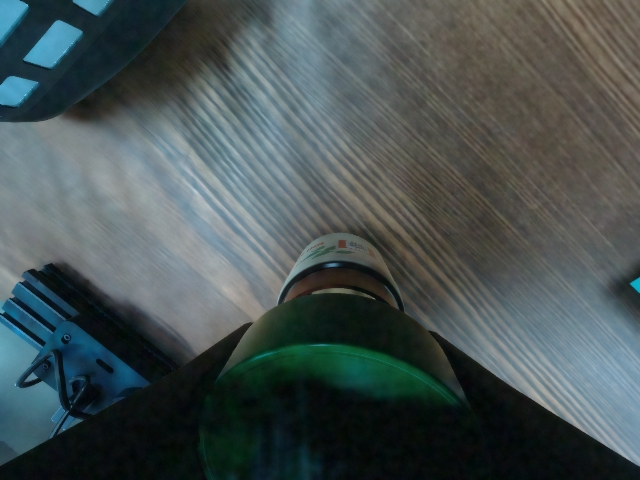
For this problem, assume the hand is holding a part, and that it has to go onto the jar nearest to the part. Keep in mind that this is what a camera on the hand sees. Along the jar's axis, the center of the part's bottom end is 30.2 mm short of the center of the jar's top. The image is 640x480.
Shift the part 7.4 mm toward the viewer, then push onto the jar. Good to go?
No. That move goes the wrong way. Shift the part 7.4 mm away from the viewer. Then push it straight on.

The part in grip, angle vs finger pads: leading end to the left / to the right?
right

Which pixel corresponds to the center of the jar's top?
(338, 347)

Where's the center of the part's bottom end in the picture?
(337, 393)

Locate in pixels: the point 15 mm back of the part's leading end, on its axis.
(334, 444)

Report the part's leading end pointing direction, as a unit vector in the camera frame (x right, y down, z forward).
[0.12, -0.26, 0.96]

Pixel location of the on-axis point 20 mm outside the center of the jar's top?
(337, 385)

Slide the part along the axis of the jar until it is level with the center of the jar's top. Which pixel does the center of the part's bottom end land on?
(339, 332)
